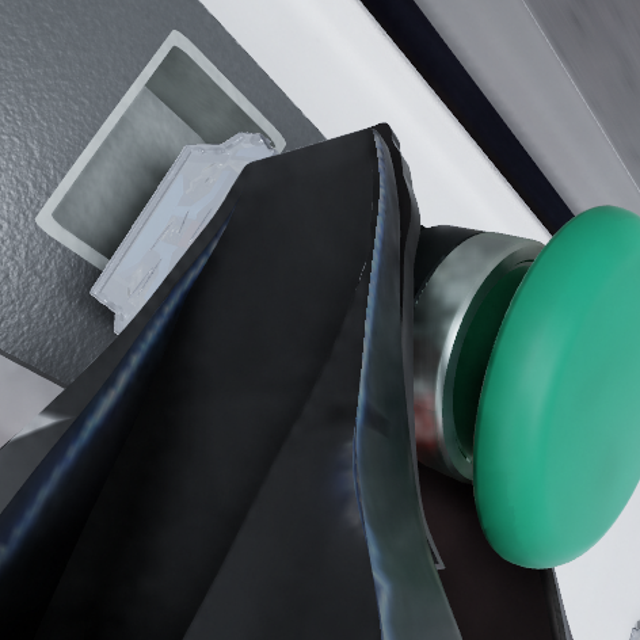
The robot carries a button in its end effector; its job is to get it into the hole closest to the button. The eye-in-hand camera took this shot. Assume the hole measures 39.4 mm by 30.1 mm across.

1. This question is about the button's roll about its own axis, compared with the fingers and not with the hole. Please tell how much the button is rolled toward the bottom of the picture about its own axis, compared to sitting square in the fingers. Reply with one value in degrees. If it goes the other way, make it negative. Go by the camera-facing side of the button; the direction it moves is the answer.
6
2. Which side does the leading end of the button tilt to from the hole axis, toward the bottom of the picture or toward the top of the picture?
up
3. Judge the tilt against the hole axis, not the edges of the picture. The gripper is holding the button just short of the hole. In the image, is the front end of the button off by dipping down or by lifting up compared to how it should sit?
up
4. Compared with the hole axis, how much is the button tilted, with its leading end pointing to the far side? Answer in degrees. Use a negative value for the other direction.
-5
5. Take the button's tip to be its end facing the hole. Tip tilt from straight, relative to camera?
5° toward the camera.
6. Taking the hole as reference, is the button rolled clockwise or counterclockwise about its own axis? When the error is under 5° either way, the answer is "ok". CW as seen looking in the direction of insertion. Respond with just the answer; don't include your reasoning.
ok
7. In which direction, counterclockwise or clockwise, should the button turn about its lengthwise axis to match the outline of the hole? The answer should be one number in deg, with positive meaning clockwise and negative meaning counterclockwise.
1
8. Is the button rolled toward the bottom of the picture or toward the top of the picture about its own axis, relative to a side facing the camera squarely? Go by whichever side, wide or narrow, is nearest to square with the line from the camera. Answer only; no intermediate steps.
up
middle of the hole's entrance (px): (175, 177)
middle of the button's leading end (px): (194, 258)
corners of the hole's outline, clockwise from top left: (175, 41), (277, 145), (176, 306), (48, 217)
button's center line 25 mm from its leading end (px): (287, 288)
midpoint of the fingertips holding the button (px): (397, 217)
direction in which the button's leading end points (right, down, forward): [-0.67, -0.16, 0.72]
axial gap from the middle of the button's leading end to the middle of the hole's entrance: 9 mm
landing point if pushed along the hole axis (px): (169, 251)
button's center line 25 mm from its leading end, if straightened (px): (278, 280)
